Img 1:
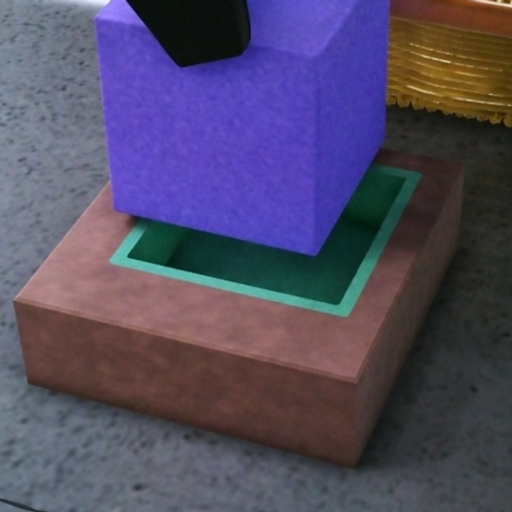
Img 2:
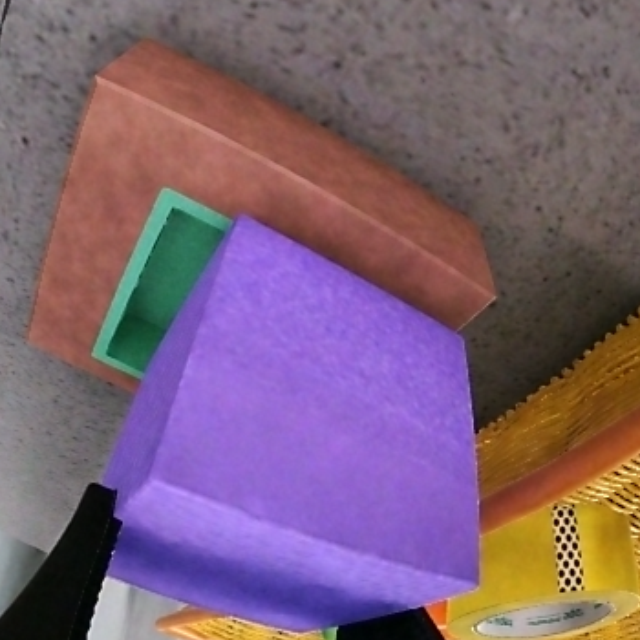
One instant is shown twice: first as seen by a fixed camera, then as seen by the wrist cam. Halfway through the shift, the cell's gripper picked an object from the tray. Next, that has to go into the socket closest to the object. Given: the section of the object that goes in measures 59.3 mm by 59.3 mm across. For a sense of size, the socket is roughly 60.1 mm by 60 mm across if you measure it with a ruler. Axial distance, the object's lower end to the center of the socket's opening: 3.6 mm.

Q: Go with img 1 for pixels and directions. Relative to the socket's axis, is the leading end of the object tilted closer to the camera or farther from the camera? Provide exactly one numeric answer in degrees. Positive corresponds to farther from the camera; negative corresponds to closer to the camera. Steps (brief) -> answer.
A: Leading end at (253, 175)
50 mm back along its center line: (248, 15)
If it were straight, that would be at (246, 16)
The difference has a component of 0.3 px farther from the camera
At about 1.87 px/mm, that's 0.3 / 1.87 = 0.2 mm
Its back end leans asin(0.2 / 50) = 0° that way
=> 0
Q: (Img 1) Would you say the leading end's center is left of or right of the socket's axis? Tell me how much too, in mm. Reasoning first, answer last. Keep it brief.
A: Leading end at (253, 175), socket at (270, 216)
Gap along the axis ≈ 3.6 mm
Pushed straight in, it lands at (253, 185)
Its miss has a component of 16.2 px left
Scale that way ≈ 3.59 px/mm
Offset = 16.2 / 3.59 = 4.5 mm
=> 4.5 mm left
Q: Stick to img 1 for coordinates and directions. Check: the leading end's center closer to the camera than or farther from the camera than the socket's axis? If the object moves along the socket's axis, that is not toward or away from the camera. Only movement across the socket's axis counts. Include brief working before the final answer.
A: Img 1: leading end at (253, 175), socket at (270, 216)
Img 2: leading end at (293, 350), socket at (236, 341)
Let g be the gap along the axis, d the offset away from img 1's camera, and s the offset to the right in img 1
s ≈ -4.5 mm
In img 1 it looks 11.7 mm out along the axis: 0.81 g + 0.59 d = 11.7
In img 2 it looks 14.2 mm across the axis (right is positive): 0.99 d + 0.13 s = 14.2
Solving: g = 3.6 mm, d = 14.9 mm
=> farther
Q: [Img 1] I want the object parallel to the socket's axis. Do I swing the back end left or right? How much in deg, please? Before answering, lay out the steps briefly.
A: Leading end at (253, 175)
50 mm back along its center line: (248, 15)
If it were straight, that would be at (246, 16)
The difference has a component of 2.0 px right
At about 3.86 px/mm, that's 2.0 / 3.86 = 0.5 mm
Its back end leans asin(0.5 / 50) = 1° that way, so its leading end points left
=> 1° left
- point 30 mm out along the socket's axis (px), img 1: (268, 123)
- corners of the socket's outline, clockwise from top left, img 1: (212, 139), (407, 177), (338, 305), (125, 257)
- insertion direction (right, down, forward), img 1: [0.04, 0.77, 0.64]
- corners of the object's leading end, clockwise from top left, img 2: (239, 209), (464, 335), (327, 442), (148, 362)
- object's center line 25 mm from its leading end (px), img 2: (279, 435)
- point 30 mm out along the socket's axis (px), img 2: (210, 437)
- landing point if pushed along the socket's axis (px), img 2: (295, 340)
